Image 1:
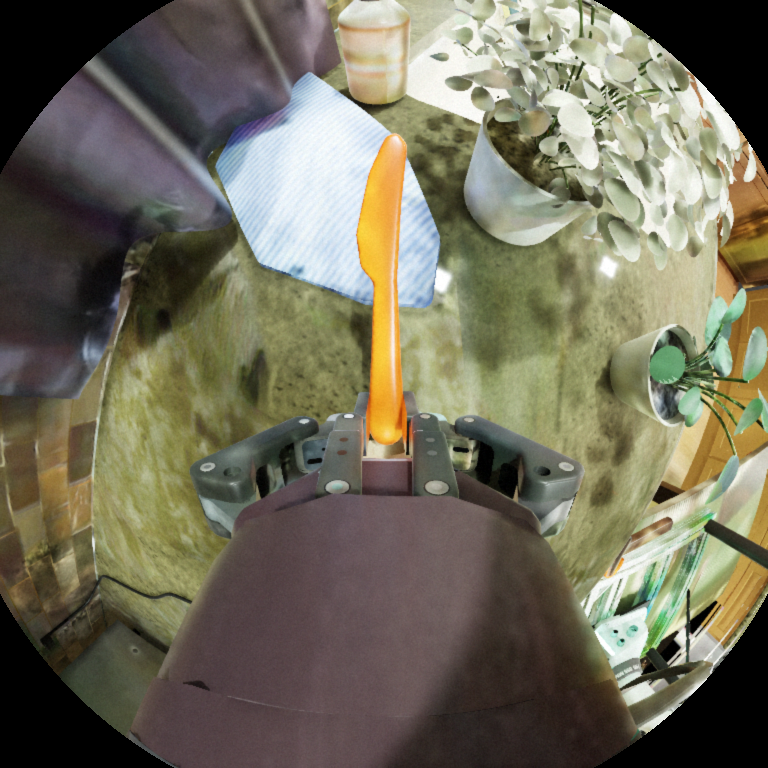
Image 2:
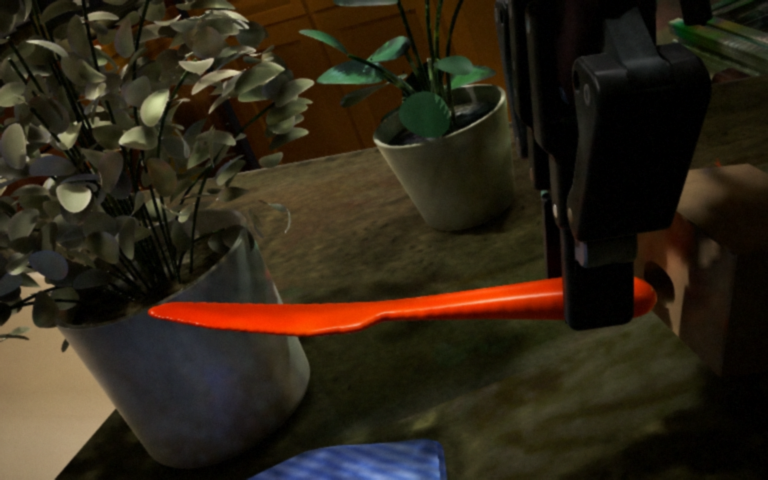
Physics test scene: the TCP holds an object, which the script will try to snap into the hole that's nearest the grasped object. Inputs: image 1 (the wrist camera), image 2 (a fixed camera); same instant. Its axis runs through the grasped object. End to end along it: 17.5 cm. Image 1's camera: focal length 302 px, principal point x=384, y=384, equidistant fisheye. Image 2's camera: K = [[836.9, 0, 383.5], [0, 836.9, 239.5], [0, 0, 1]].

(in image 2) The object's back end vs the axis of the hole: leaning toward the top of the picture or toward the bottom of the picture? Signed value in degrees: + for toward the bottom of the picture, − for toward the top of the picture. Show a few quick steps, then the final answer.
Leading end at x=655, y=294
50 mm back along its center line: x=513, y=302
If it were straight, that would be at x=516, y=312
The difference has a component of 10.5 px toward the top of the picture
At about 2.95 px/mm, that's 10.5 / 2.95 = 3.6 mm
Its back end leans asin(3.6 / 50) = 4° that way, so its leading end points toward the bottom of the picture
Answer: -4
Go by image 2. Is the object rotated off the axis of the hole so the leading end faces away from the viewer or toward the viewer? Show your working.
Leading end at x=655, y=294
50 mm back along its center line: x=513, y=302
If it were straight, that would be at x=516, y=312
The difference has a component of 2.6 px away from the viewer
At about 0.85 px/mm, that's 2.6 / 0.85 = 3.1 mm
Its back end leans asin(3.1 / 50) = 4° that way, so its leading end points toward the viewer
Answer: toward
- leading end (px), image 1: x=387, y=444
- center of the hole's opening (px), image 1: x=390, y=449
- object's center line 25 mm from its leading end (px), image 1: x=385, y=408
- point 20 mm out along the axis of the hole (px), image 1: x=386, y=420
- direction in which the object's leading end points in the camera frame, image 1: [0.03, 0.92, 0.40]
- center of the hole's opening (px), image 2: x=658, y=283
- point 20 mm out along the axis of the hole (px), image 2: x=604, y=290
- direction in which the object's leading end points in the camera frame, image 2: [1.00, -0.05, 0.08]
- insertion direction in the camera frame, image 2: [0.98, -0.11, 0.15]
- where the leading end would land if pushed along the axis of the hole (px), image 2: x=660, y=293
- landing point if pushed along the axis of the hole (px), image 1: x=387, y=446
